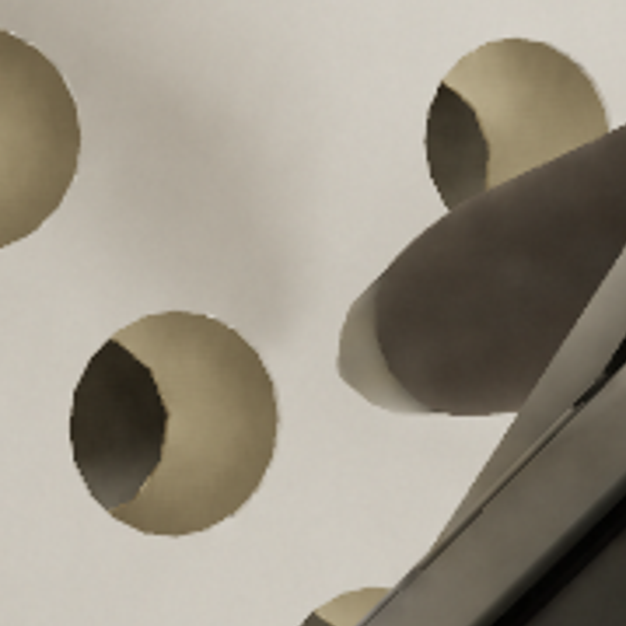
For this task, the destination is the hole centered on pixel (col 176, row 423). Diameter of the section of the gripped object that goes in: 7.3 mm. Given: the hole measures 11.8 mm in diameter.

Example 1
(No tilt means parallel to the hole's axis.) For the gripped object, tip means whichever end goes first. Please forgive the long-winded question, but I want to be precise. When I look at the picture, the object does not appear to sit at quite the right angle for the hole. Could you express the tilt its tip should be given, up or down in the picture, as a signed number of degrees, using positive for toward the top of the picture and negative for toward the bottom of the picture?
+7.0°
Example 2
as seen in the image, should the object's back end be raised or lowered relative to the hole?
it should be lowered.
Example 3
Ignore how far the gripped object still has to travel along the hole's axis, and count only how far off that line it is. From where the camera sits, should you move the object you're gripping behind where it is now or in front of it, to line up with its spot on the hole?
In front
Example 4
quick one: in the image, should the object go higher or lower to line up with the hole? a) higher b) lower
b
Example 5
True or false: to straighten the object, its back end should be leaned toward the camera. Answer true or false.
false
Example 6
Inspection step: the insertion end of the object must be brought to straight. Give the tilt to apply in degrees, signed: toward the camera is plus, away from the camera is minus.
2.8°
